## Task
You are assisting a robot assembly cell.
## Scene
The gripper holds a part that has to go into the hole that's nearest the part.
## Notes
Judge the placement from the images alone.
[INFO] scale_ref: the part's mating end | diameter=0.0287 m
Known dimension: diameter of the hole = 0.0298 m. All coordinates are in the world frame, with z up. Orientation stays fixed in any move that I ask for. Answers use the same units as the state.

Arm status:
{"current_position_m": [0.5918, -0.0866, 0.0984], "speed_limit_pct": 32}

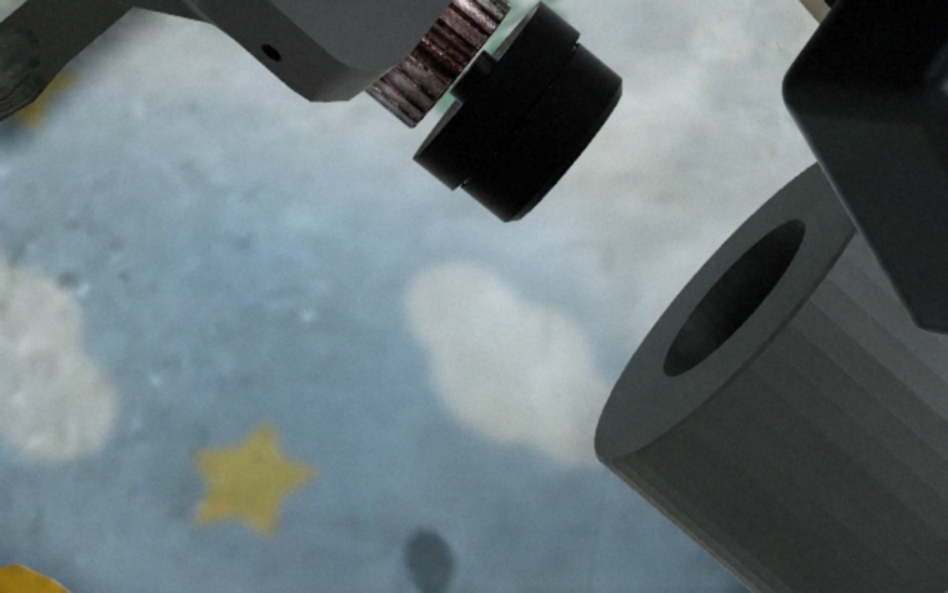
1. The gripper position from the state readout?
[0.5918, -0.0866, 0.0984]
